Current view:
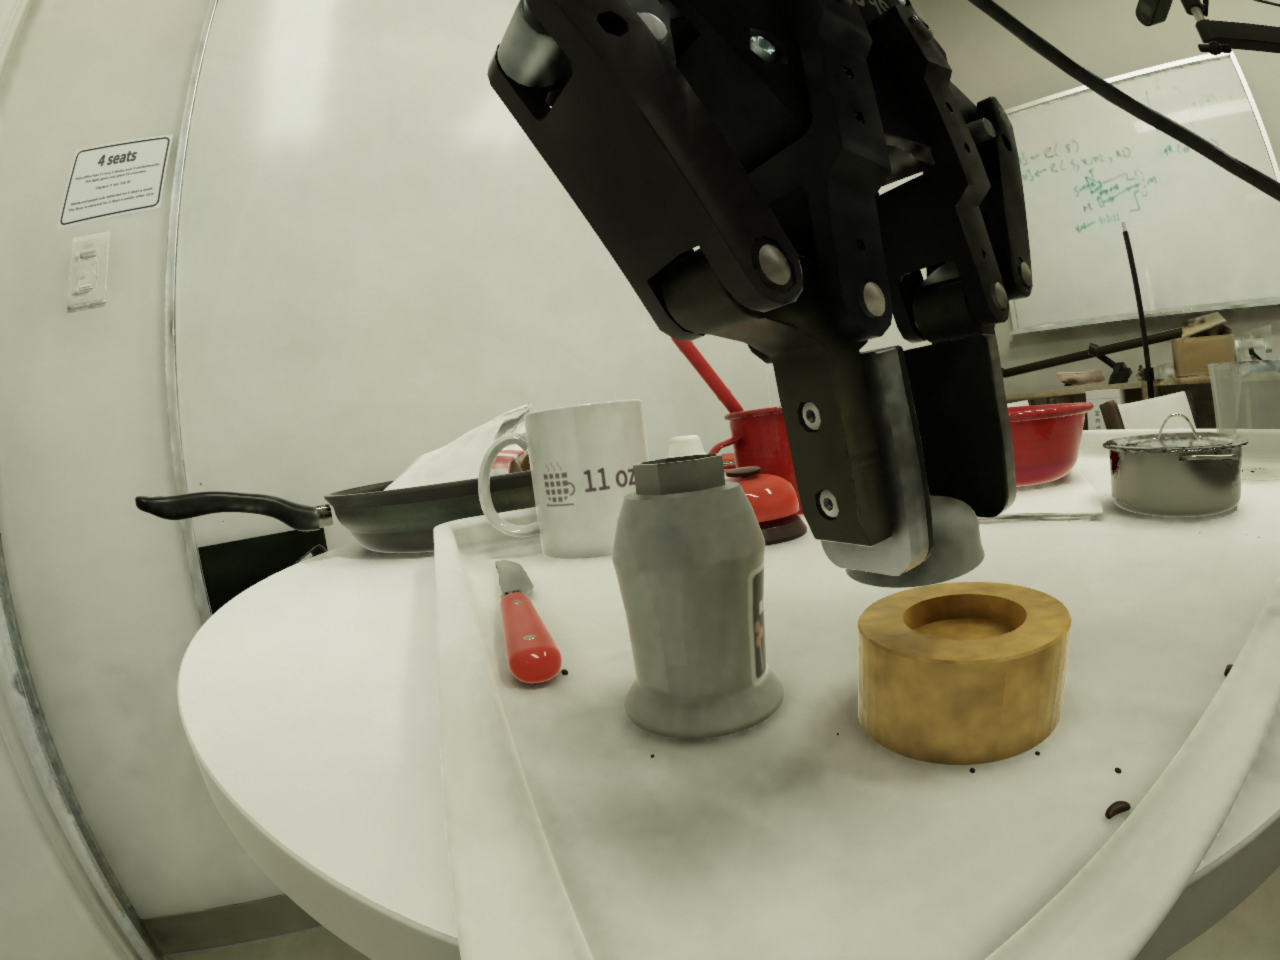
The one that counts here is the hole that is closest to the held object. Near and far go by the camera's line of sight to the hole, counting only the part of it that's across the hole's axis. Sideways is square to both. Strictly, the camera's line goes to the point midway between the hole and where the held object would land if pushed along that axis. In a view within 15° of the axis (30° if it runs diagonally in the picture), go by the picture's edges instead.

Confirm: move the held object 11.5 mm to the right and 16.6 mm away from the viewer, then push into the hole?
Not yet. Swing the held object's back end 3.1° to the right and 5.0° away from the viewer, pivoting on its bottom. Then make that move, and push it straight in.
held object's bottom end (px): (914, 559)
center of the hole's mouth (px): (964, 614)
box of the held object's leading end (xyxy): [845, 535, 984, 587]
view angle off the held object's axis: 70.1°
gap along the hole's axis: 18.7 mm
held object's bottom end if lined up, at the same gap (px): (965, 538)
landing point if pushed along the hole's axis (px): (915, 642)
